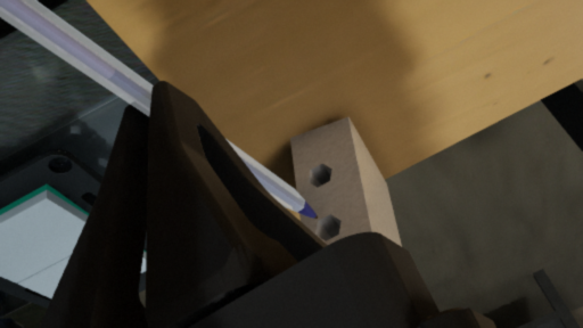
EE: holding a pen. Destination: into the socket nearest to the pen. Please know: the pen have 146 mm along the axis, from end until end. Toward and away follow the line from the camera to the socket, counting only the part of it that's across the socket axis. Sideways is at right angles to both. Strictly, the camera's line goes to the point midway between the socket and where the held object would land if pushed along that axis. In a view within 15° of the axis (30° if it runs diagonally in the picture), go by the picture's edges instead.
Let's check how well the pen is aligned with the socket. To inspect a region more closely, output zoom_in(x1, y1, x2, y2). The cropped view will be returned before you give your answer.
zoom_in(250, 180, 380, 310)
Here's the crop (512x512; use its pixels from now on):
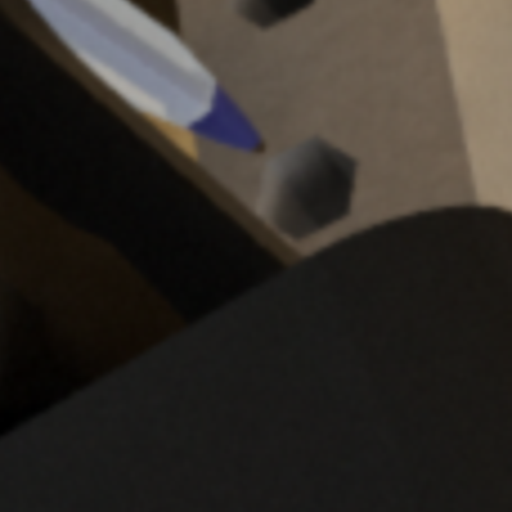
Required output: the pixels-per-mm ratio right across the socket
10.1
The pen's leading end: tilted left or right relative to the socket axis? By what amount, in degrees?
Right, 10°
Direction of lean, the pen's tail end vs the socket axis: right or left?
Left
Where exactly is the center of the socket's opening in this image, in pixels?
(306, 187)
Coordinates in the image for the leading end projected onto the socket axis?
(248, 115)
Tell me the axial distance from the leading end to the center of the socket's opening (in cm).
1.5 cm
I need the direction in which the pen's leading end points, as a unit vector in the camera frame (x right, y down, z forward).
[0.53, 0.41, 0.74]
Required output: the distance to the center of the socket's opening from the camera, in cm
23.2 cm
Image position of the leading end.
(262, 148)
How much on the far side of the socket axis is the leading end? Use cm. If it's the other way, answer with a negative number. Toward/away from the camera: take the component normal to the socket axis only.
-0.4
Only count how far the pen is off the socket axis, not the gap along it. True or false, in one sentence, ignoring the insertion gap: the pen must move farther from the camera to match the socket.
True, it must move farther from the camera.
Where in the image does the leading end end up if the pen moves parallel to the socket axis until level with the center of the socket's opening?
(320, 219)
